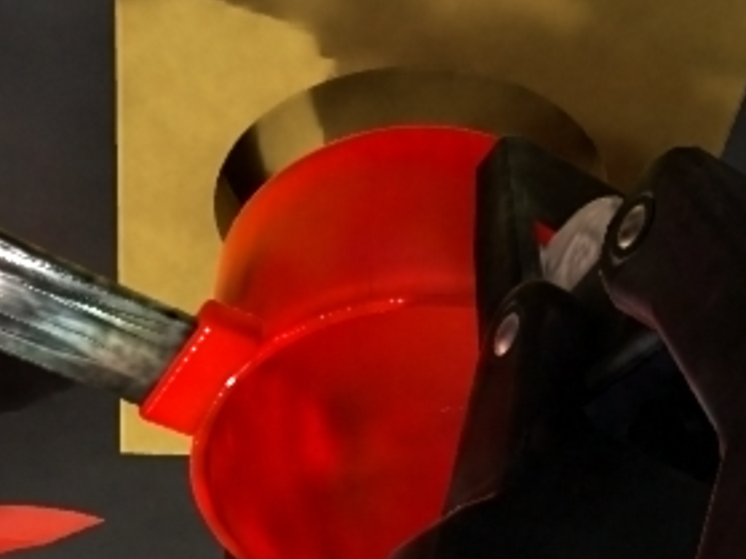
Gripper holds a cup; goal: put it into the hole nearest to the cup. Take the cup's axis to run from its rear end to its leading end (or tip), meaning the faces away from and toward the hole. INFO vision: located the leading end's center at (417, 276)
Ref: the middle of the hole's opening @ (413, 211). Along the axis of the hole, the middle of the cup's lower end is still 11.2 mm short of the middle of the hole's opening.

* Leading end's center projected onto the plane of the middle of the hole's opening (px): (414, 211)
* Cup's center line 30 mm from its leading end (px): (426, 445)
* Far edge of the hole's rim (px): (419, 330)
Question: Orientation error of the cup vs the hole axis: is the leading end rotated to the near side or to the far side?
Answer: Far side
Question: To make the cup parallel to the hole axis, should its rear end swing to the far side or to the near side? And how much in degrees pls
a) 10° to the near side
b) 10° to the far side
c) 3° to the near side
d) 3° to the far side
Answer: b
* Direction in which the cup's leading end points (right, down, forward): [-0.09, -0.62, 0.78]
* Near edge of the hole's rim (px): (406, 66)
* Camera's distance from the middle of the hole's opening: 20.8 cm
